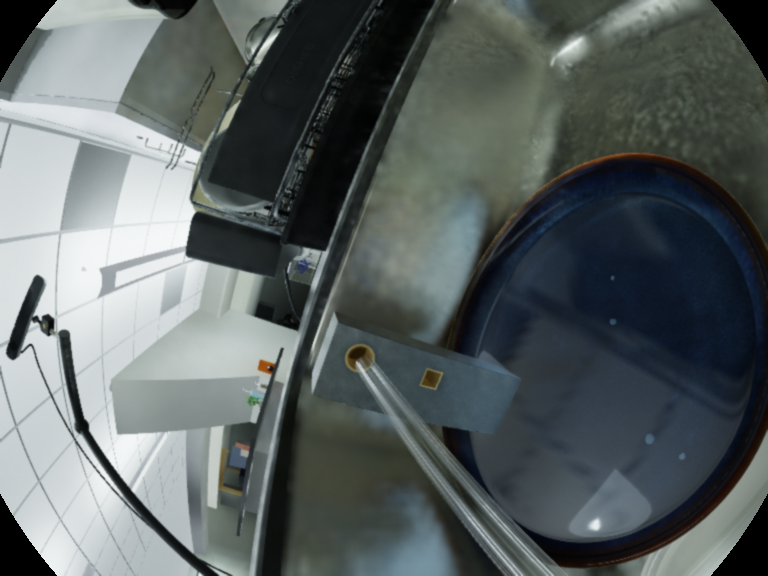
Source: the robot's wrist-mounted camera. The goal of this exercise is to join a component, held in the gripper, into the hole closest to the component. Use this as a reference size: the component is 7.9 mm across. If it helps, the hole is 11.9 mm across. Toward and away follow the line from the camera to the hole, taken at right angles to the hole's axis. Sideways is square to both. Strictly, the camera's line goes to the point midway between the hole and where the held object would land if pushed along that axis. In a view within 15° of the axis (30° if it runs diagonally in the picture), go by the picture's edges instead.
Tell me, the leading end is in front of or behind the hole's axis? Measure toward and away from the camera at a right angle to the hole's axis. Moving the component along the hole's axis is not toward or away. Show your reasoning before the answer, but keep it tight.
Leading end at (364, 364), hole at (360, 358)
Gap along the axis ≈ 17.7 mm
Pushed straight in, it lands at (358, 351)
Its miss has a component of 6.5 px toward the viewer
Scale that way ≈ 2.01 px/mm
Offset = 6.5 / 2.01 = 3.2 mm
Final answer: in front

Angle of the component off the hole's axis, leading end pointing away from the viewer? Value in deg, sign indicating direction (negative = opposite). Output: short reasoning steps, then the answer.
If it were straight, the component would be seen about 22° from end-on
It's seen about 29° from end-on
Its back end leans 29 - 22 = 7° away from the viewer, so its leading end points toward the viewer
Final answer: -7

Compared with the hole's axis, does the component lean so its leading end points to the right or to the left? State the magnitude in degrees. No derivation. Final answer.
left, 5°
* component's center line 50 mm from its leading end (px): (417, 436)
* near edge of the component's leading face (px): (361, 356)
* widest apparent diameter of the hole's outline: 25 px
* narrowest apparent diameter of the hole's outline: 24 px
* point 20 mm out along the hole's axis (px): (367, 373)
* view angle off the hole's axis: 20°
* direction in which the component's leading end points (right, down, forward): [-0.34, -0.17, 0.93]
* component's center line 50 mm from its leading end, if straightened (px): (395, 427)
